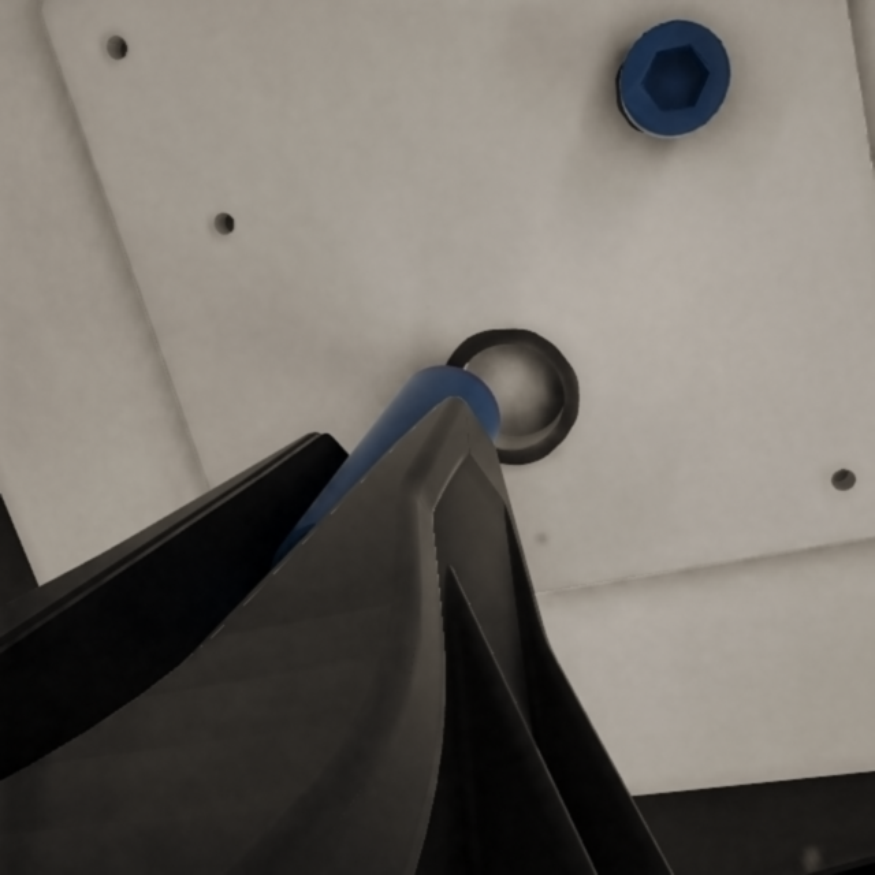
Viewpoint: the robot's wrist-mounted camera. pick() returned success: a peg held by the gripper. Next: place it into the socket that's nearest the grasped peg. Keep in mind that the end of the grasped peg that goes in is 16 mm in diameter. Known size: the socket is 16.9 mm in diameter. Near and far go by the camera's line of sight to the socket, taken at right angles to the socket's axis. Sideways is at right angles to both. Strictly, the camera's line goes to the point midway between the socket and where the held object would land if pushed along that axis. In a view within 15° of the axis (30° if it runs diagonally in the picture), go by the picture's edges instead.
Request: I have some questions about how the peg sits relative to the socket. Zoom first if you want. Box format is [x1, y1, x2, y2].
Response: [270, 180, 650, 560]
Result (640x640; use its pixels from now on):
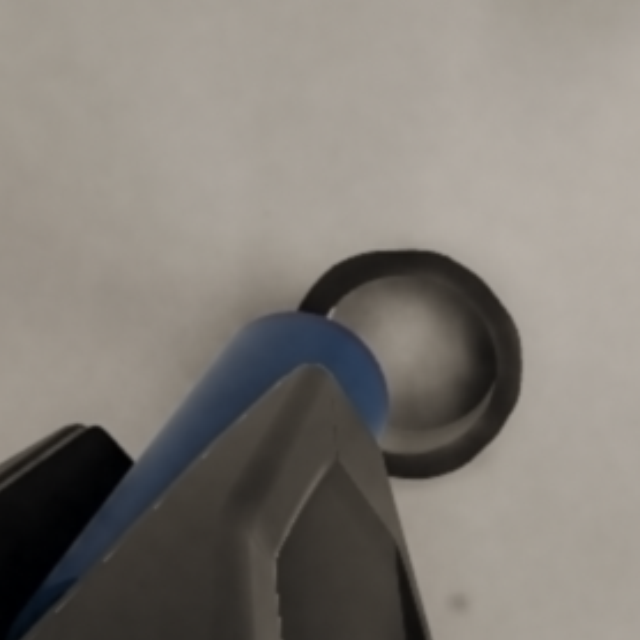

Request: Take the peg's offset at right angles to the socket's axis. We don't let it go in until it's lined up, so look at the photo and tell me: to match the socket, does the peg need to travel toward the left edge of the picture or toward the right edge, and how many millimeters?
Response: Toward the right edge, 6.6 mm

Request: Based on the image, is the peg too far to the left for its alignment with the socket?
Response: Yes

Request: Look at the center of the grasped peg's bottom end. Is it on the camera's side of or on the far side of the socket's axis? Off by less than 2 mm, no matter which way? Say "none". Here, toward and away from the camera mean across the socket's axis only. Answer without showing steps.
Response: Far side

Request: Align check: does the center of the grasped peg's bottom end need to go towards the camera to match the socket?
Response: Yes

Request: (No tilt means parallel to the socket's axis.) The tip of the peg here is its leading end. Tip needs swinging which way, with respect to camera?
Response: Away from the camera.

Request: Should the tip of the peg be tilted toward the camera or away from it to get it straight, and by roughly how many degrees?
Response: Away from the camera, 6°

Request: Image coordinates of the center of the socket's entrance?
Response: [403, 366]

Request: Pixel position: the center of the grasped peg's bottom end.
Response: [300, 396]

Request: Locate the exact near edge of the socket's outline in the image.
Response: [451, 288]

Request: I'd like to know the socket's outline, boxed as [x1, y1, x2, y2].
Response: [312, 274, 496, 454]

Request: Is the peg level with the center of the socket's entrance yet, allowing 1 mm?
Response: No

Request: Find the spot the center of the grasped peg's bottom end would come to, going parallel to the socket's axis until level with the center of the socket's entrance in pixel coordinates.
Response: [318, 371]
